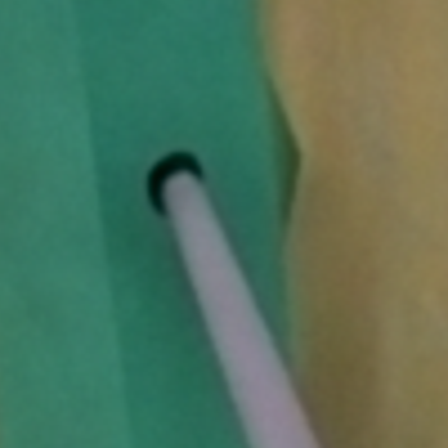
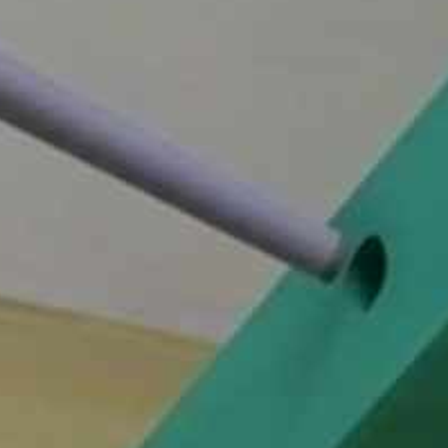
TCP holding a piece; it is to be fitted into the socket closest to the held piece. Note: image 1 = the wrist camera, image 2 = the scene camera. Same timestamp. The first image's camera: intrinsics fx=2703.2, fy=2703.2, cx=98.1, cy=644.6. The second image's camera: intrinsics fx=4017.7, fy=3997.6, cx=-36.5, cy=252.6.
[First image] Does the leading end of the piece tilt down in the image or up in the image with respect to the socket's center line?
Up
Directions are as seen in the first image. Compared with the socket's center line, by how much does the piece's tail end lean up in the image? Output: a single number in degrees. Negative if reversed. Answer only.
-17
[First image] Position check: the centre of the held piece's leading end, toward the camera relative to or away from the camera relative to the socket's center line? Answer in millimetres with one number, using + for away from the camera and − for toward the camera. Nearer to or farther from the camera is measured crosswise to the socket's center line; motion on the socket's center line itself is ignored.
-0.5
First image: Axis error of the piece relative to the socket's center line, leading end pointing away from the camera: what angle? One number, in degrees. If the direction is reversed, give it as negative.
14
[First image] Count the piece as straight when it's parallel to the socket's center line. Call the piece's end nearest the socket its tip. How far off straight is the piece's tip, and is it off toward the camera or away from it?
14°, away from the camera
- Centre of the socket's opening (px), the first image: (175, 184)
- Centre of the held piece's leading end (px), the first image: (181, 189)
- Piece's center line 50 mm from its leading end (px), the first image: (282, 441)
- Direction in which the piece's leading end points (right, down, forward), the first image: [-0.14, -0.56, 0.82]
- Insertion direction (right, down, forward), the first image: [-0.49, -0.39, 0.78]
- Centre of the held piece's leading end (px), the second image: (341, 263)
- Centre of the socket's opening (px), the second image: (364, 276)
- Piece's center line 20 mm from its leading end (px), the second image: (111, 143)
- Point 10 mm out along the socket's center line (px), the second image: (250, 245)
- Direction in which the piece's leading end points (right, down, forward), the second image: [0.89, 0.46, 0.04]
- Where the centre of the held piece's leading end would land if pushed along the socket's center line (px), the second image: (365, 269)
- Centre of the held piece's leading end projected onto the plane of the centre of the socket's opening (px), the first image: (170, 183)
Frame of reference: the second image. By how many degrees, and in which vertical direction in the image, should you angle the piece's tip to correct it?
12° up
